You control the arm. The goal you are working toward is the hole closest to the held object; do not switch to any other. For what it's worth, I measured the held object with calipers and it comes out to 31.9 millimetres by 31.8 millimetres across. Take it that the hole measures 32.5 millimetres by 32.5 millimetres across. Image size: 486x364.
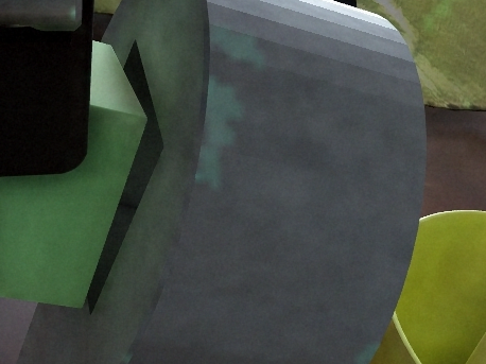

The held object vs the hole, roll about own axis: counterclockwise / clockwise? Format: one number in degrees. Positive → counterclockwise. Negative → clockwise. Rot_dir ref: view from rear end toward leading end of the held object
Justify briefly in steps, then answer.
Across its leading end, its midline runs from x=67, y=258 to x=128, y=78
Matched to the hole, that would run from x=65, y=249 to x=131, y=86
So it's rolled about 10° counterclockwise
Final answer: 10
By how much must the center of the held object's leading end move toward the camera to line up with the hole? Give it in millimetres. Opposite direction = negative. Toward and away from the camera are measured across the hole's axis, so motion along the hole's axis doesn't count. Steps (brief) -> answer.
Leading end at x=97, y=170, hole at x=113, y=172
Gap along the axis ≈ 3.1 mm
Pushed straight in, it lands at x=116, y=174
Its miss has a component of 3.1 px toward the camera
Scale that way ≈ 1.76 px/mm
Offset = 3.1 / 1.76 = 1.8 mm
Final answer: -1.8
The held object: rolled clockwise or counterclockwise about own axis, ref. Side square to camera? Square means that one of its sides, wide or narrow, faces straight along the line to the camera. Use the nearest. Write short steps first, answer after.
Across its leading end, its midline runs from x=67, y=258 to x=128, y=78
Square to the camera, that would run from x=75, y=270 to x=119, y=72
So it's rolled about 22° clockwise
Final answer: clockwise
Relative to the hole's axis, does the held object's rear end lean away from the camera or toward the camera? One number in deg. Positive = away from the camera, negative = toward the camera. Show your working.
If it were straight, the held object would be seen about 75° from end-on
It's seen about 75° from end-on
Its rear end leans 75 - 75 = 0°
Final answer: 0
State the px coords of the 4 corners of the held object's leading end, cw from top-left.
x=111, y=44, x=148, y=118, x=82, y=310, x=55, y=213
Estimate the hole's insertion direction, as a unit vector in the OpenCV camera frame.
[0.85, 0.22, 0.48]
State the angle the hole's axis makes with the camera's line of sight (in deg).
74°
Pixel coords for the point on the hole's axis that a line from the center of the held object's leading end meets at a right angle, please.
x=94, y=168
